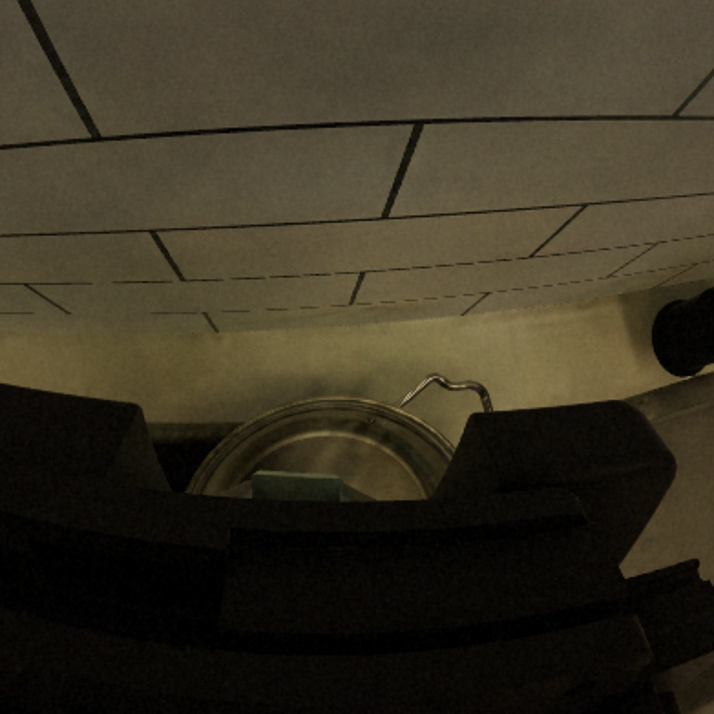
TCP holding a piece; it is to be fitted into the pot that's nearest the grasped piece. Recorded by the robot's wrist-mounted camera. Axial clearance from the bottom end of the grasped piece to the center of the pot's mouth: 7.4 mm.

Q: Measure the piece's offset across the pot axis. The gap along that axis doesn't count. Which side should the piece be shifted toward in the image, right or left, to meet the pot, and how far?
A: Right, 12.3 mm
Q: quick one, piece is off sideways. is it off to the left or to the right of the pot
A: to the left
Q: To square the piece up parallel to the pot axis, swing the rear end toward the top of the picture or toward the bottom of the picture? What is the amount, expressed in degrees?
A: Hard to tell from this view: probably between 10° up and 20° down. I'd look again from closer, or from another side.
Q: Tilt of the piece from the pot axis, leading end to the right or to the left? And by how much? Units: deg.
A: Can't tell exactly from this view: somewhere between 22° left and 8° right. A closer look or another angle would help.
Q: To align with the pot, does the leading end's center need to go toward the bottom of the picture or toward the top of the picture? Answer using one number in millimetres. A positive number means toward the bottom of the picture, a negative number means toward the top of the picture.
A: 13.5
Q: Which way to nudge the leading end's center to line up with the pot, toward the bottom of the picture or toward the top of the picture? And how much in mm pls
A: down, 13.5 mm
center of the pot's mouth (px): [334, 546]
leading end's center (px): [295, 509]
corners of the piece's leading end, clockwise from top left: [257, 469], [337, 473], [333, 547], [253, 543]
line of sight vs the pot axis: 12°
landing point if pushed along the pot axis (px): [295, 506]
